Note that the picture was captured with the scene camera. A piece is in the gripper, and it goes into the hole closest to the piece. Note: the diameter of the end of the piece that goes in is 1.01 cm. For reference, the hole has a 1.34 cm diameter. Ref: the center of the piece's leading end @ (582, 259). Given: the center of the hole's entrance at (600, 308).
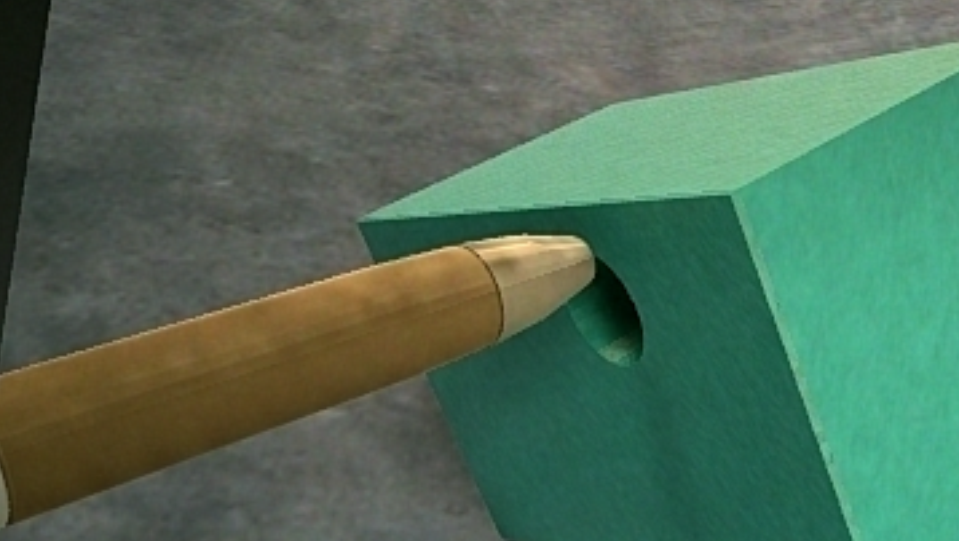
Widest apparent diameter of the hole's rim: 129 px
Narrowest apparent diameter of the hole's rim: 61 px
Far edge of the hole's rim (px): (574, 322)
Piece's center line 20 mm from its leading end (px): (408, 317)
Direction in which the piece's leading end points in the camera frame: [0.65, -0.31, 0.69]
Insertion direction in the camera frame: [0.70, -0.46, 0.55]
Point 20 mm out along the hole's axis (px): (439, 398)
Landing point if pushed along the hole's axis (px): (606, 246)

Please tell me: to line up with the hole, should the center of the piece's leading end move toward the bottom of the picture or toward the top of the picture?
Down

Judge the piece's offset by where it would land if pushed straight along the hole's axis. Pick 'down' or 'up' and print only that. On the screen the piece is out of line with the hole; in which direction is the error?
up

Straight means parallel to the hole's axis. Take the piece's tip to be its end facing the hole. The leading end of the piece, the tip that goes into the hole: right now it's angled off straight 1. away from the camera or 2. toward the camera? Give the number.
1

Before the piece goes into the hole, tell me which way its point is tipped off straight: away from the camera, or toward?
Away

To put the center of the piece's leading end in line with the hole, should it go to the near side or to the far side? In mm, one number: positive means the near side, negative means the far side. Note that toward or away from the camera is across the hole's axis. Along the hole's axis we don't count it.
-7.3

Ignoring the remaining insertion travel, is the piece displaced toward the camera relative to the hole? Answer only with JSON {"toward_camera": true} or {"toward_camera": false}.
{"toward_camera": true}

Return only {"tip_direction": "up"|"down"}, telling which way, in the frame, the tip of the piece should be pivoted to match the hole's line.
{"tip_direction": "up"}

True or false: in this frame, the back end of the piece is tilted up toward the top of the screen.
True
